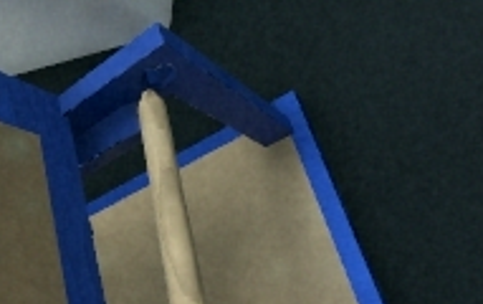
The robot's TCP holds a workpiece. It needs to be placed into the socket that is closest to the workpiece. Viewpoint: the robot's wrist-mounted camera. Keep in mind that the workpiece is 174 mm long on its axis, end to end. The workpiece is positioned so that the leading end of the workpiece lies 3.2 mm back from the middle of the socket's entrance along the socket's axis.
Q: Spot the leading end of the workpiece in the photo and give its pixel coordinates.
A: (148, 93)

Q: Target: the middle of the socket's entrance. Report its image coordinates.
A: (157, 76)

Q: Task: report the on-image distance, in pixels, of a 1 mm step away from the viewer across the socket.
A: 1.8

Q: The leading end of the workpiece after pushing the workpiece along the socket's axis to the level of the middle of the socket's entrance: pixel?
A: (146, 84)

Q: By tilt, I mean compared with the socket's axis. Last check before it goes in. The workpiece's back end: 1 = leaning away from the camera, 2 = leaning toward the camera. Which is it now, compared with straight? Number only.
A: 2

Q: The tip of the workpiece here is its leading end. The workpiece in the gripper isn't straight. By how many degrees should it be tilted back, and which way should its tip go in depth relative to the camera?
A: 12.0°, tip toward the camera

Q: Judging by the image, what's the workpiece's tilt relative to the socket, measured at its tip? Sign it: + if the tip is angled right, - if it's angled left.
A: 3.8°

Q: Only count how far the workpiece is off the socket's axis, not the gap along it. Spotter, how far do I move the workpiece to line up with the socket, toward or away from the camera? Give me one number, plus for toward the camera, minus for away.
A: +2.5 mm
